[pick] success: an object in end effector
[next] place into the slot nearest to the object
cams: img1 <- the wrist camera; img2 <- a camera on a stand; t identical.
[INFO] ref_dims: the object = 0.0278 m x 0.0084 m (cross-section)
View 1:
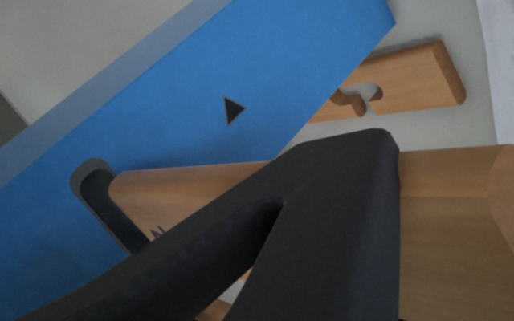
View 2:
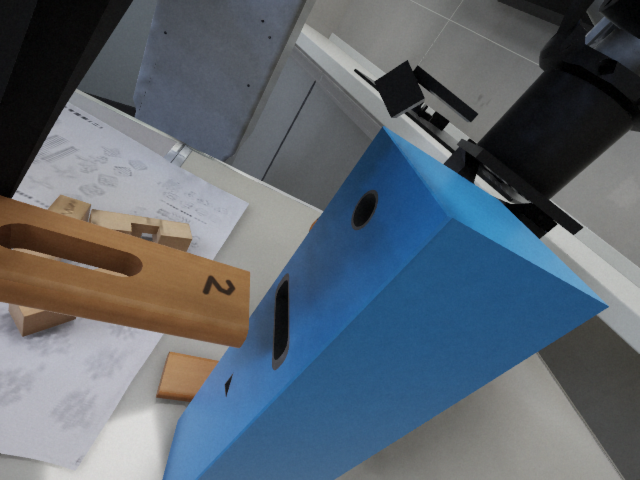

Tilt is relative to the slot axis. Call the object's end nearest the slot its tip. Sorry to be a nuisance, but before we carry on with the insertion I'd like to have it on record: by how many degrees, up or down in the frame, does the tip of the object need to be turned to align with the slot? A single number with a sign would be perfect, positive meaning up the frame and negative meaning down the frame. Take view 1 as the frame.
+2°
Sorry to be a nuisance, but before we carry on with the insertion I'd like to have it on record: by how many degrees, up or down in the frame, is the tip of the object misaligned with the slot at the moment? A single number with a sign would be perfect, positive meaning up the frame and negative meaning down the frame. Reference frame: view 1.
-2°
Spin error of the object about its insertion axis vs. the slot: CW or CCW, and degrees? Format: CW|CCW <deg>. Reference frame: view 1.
CCW 2
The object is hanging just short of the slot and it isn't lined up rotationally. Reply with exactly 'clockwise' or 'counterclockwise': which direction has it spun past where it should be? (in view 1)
counterclockwise
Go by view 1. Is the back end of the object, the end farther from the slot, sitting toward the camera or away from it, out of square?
Toward the camera
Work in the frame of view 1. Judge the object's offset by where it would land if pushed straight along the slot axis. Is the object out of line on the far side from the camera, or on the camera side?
On the far side from the camera, 2.2 mm.
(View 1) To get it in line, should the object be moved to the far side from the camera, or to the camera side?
To the camera side, 2.2 mm.
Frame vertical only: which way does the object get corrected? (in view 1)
Toward the bottom
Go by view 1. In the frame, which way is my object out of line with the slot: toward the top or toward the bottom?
top
